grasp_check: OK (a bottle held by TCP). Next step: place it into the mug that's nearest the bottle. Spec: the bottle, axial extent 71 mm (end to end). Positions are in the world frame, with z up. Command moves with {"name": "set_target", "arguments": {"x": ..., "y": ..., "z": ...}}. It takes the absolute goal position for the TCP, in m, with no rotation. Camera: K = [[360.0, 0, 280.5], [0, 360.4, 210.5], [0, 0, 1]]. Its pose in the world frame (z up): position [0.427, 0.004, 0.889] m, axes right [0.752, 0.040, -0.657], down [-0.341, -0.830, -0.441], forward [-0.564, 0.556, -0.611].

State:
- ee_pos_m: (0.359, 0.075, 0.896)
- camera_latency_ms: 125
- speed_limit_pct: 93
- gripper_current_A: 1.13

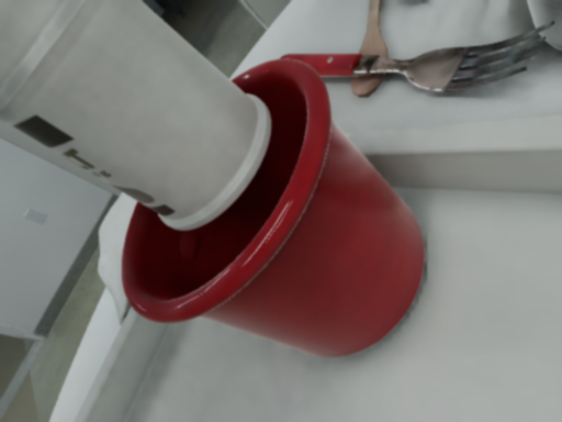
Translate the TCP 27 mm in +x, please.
{"name": "set_target", "arguments": {"x": 0.386, "y": 0.075, "z": 0.896}}

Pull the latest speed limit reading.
93%

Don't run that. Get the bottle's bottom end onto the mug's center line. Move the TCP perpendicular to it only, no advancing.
{"name": "set_target", "arguments": {"x": 0.352, "y": 0.076, "z": 0.896}}
